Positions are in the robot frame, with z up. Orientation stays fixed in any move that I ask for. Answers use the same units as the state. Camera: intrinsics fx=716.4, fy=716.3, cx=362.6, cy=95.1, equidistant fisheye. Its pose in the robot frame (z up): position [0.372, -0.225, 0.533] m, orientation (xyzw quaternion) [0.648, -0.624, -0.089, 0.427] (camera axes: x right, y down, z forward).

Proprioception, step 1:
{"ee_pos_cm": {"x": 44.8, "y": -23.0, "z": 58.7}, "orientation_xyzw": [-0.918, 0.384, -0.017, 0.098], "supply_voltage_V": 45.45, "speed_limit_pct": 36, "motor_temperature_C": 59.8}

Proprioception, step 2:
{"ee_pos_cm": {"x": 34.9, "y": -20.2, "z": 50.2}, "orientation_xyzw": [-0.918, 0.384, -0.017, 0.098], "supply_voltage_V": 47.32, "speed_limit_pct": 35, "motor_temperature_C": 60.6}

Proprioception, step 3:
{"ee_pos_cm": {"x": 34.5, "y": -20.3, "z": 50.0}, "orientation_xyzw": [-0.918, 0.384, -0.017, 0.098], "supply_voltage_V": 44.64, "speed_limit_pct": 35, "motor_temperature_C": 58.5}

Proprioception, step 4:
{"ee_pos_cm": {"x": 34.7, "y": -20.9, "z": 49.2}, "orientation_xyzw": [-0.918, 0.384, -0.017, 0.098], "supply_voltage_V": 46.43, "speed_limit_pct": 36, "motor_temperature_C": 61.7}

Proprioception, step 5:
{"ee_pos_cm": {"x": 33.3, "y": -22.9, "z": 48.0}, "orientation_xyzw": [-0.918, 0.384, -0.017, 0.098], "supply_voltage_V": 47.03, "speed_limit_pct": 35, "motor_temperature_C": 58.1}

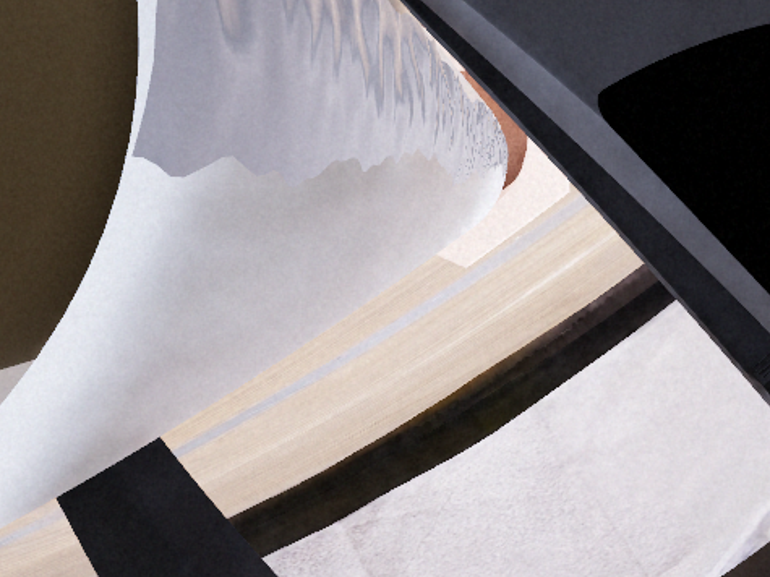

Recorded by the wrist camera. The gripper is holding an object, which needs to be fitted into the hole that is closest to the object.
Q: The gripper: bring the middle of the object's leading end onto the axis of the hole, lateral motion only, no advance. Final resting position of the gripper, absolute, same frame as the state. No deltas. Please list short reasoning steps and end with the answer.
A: Now at {"x": 33.3, "y": -22.9, "z": 48.0}
Move by {"x": 0.4, "y": -0.3, "z": -0.1}
x: 33.3 + 0.4 = 33.7
y: -22.9 - 0.3 = -23.2
z: 48.0 - 0.1 = 47.9
Answer: {"x": 33.7, "y": -23.2, "z": 47.9}

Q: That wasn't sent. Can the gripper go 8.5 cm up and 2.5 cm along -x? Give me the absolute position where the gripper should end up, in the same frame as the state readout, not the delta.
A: {"x": 30.8, "y": -22.9, "z": 56.5}
